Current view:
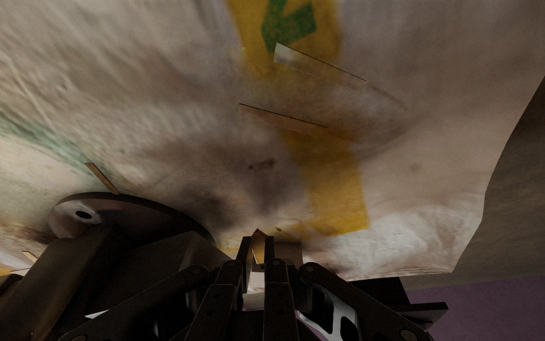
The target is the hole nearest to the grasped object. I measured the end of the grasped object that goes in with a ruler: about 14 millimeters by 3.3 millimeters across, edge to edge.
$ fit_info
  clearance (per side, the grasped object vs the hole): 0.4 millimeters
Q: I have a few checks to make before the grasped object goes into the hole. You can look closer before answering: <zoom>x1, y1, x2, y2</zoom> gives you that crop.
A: <zoom>210, 190, 310, 290</zoom>
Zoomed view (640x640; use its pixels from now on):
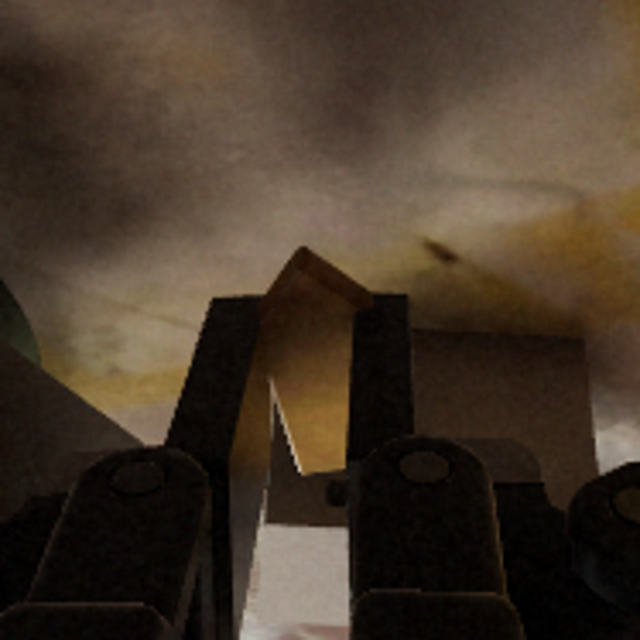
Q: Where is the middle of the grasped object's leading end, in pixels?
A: (340, 460)
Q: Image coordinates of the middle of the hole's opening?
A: (370, 495)
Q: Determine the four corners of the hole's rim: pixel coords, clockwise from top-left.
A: (326, 480), (415, 484), (415, 510), (325, 506)
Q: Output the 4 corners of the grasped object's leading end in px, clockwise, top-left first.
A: (297, 454), (382, 443), (384, 465), (298, 476)
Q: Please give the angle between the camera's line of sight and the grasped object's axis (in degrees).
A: 16°
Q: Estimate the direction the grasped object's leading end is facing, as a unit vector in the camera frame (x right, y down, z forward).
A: [0.02, 0.65, 0.76]
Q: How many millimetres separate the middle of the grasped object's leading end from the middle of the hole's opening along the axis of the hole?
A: 13.4 mm
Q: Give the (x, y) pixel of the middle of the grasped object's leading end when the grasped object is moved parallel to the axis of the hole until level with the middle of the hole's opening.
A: (335, 495)
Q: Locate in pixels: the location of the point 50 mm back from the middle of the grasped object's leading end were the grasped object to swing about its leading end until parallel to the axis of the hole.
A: (367, 296)
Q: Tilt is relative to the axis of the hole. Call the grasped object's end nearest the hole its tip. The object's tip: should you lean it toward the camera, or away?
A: toward
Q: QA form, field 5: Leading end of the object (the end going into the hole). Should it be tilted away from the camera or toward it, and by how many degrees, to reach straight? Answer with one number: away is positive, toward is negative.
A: -8°
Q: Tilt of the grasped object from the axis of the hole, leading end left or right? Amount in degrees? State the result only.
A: Right, 6°
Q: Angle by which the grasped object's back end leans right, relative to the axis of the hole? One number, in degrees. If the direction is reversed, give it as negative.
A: -6
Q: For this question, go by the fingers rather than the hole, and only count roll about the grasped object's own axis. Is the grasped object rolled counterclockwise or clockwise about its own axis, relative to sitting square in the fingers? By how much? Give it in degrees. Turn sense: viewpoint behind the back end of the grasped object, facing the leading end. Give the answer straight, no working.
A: Counterclockwise, 6°
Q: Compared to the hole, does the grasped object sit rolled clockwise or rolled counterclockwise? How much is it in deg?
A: Counterclockwise, 7°
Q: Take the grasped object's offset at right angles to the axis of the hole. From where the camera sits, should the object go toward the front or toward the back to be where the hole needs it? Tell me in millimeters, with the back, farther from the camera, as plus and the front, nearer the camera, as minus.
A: +1.2 mm
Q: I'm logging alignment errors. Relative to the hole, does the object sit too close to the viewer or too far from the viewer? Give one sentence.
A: It sits too close to the viewer.
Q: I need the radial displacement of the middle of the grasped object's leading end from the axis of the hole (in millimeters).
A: 5.9 mm
